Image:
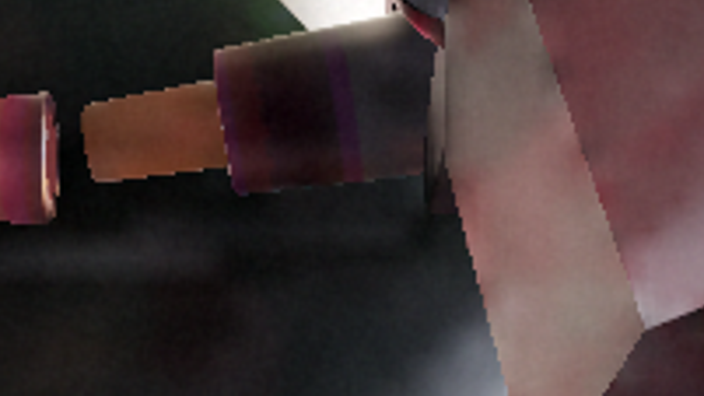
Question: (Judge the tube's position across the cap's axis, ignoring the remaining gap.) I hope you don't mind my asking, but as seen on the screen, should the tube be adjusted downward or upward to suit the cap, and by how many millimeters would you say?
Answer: Downward, 2.0 mm
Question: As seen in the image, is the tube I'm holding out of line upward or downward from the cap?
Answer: upward
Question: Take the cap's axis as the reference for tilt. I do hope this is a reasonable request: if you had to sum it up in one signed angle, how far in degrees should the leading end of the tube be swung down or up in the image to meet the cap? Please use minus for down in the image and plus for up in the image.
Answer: +9°
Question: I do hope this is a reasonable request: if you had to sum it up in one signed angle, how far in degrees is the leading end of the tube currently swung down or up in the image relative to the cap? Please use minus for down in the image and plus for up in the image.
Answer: -9°
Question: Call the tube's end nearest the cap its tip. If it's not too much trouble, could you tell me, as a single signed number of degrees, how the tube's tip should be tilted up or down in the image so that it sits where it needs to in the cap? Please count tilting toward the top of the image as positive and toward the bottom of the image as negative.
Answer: +9°
